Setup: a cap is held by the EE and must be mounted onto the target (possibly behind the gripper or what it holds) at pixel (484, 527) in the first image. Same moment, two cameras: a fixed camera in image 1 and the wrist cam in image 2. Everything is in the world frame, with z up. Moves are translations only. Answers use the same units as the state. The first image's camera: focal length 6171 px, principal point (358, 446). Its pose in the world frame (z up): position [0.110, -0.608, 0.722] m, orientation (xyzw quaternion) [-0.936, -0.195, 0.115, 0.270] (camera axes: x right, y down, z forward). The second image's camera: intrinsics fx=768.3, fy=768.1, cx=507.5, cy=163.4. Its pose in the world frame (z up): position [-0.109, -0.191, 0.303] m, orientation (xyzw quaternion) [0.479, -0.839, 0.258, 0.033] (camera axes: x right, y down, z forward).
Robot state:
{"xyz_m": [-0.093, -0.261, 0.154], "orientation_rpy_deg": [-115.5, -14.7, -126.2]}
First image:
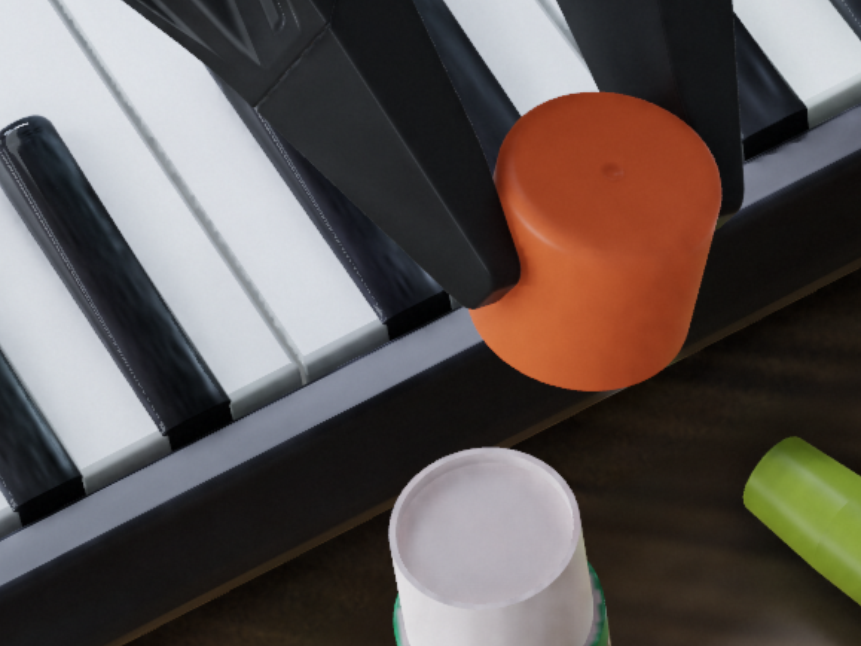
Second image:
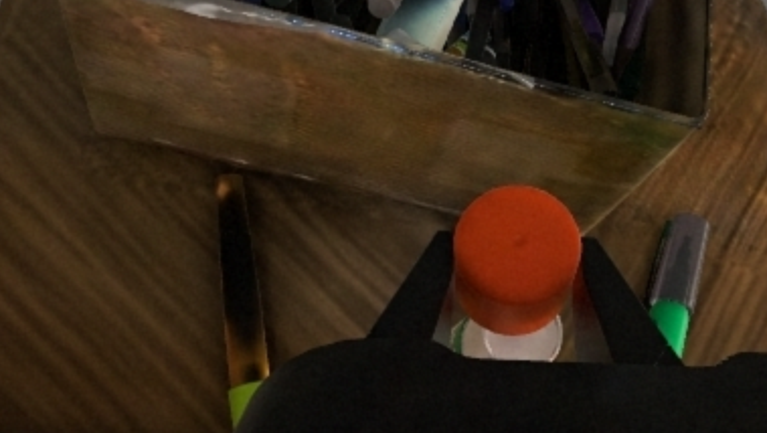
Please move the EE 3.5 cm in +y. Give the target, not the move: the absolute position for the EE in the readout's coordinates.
[-0.093, -0.226, 0.154]

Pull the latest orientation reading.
[-115.5, -14.7, -126.2]
